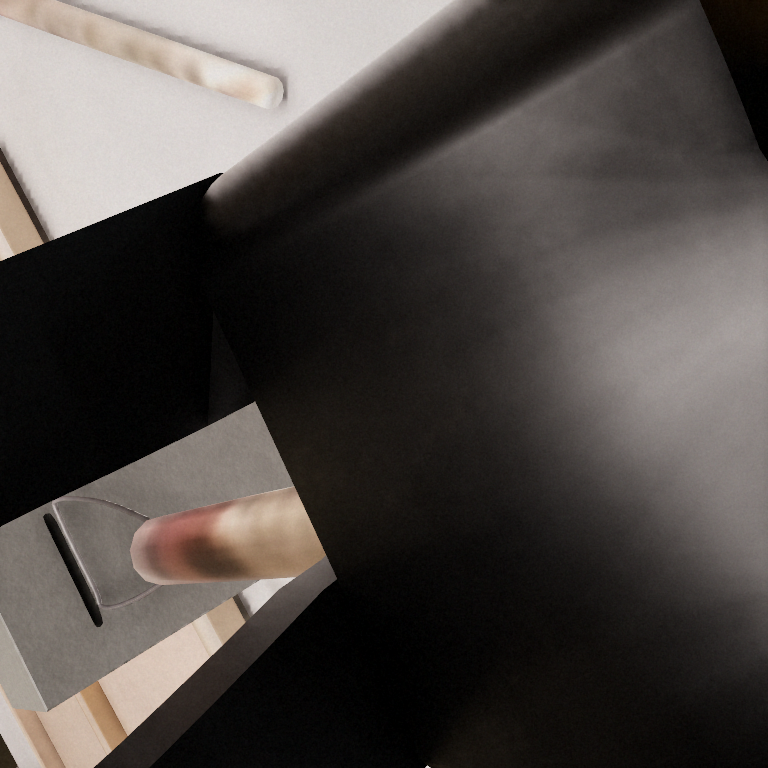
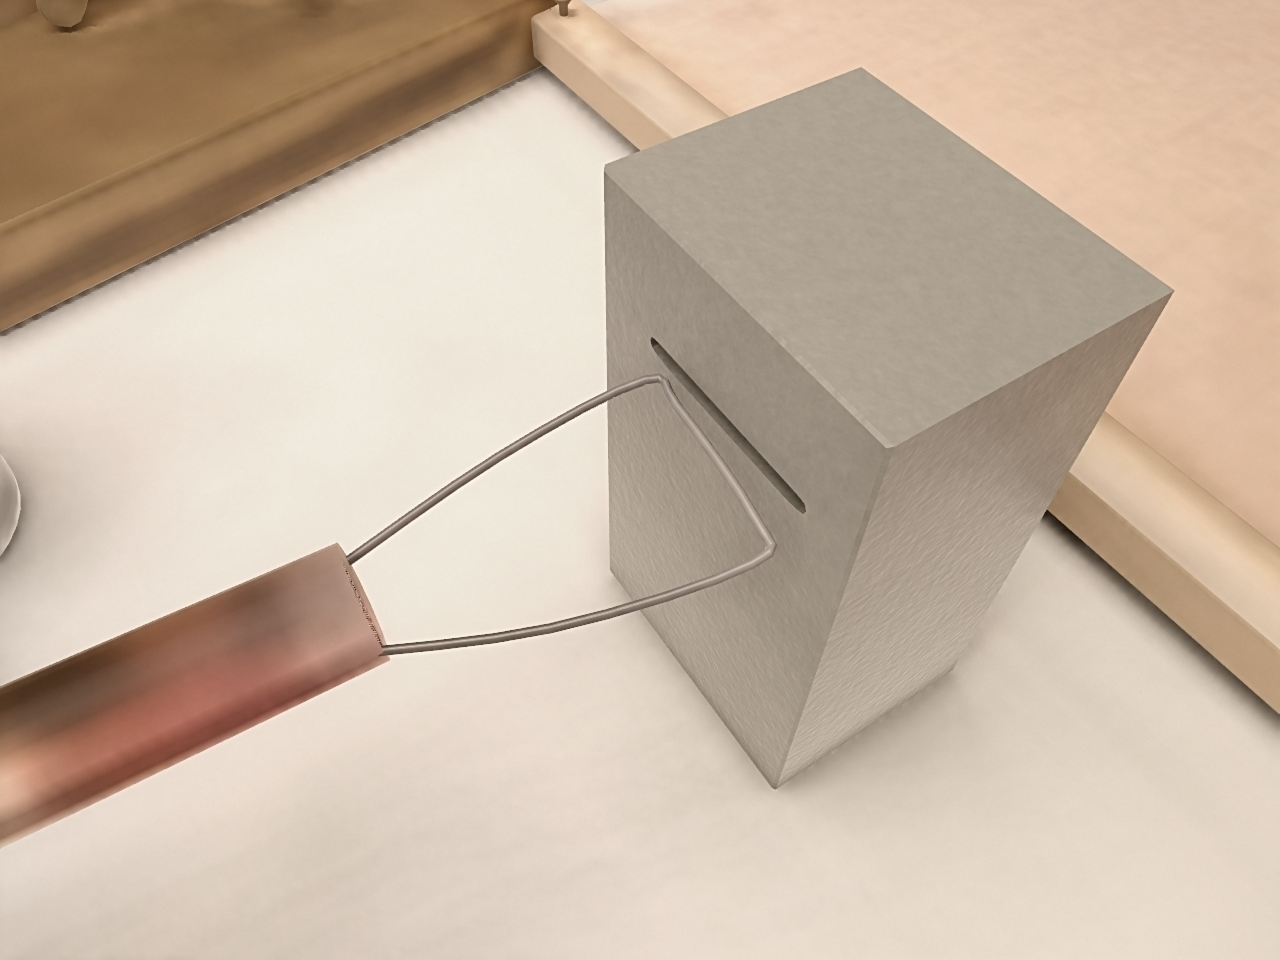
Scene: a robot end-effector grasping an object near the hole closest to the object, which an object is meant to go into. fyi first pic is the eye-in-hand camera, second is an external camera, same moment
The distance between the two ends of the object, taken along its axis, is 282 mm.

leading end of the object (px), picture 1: (76, 555)
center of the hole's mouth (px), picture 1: (74, 569)
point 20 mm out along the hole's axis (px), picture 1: (92, 561)
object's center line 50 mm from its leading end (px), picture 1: (154, 543)
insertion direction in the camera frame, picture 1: [-0.56, 0.28, 0.78]
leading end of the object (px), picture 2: (720, 452)
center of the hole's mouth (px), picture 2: (722, 421)
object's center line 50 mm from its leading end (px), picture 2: (385, 606)
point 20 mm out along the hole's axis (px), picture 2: (603, 482)
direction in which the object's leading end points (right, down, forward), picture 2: [0.89, -0.41, 0.21]
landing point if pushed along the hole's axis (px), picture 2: (736, 444)
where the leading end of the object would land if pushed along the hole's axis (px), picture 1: (74, 556)

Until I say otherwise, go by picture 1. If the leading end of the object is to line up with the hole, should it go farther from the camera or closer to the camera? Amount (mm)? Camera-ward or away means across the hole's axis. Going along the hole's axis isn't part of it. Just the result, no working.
closer, 1 mm

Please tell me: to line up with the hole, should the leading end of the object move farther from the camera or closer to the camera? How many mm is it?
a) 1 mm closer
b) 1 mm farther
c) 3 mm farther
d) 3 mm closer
a

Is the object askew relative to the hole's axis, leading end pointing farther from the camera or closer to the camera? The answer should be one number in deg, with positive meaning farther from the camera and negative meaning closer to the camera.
-5.6

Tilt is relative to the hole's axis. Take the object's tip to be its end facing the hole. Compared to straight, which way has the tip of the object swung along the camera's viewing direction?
Toward the camera

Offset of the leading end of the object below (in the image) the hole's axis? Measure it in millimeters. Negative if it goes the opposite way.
-4

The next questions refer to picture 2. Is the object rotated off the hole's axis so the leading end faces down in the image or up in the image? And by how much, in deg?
down, 2.6 degrees

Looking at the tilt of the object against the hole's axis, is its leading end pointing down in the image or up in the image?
down
